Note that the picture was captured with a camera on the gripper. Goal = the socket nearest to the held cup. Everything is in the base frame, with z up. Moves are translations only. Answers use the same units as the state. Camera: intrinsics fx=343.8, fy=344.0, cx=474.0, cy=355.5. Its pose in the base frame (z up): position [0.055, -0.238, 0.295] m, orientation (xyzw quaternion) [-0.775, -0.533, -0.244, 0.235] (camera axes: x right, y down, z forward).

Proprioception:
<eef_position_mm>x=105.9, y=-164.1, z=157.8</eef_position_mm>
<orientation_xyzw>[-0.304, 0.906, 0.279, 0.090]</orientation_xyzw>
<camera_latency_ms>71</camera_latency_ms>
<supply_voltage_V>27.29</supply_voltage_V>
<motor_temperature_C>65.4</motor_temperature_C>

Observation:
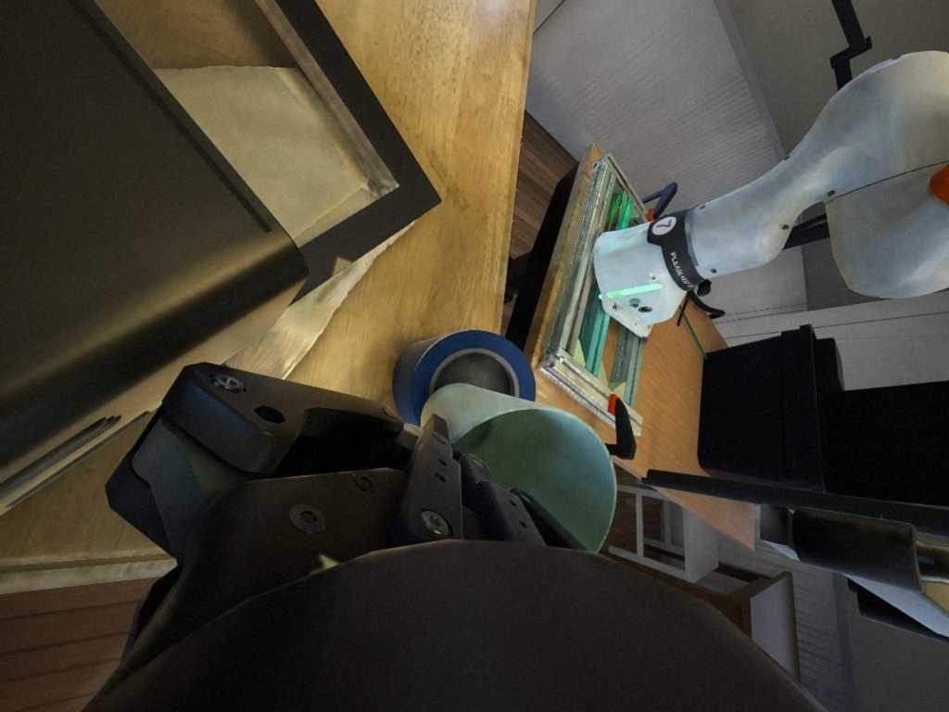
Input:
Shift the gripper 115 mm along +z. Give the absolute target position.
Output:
x=105.9, y=-164.1, z=272.8
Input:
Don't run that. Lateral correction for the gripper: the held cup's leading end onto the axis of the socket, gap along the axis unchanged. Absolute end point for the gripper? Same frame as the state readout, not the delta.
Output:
x=93.8, y=-147.9, z=168.7
